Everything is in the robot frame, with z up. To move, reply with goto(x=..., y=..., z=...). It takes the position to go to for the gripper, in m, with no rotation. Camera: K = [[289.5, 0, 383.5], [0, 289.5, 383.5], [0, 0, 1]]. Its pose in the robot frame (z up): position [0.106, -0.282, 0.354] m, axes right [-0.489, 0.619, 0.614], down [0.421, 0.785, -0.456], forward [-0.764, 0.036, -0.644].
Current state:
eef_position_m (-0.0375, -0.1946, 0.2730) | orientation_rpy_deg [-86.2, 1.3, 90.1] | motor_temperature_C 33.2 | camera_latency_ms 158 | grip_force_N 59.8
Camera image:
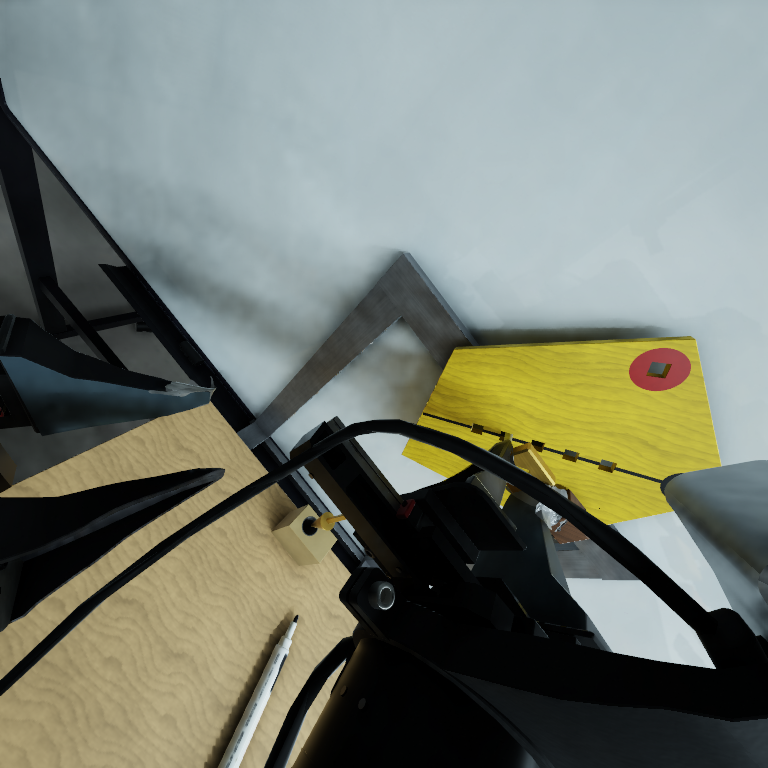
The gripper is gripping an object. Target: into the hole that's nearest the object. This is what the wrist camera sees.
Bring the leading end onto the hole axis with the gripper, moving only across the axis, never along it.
goto(x=-0.0394, y=-0.1933, z=0.2730)
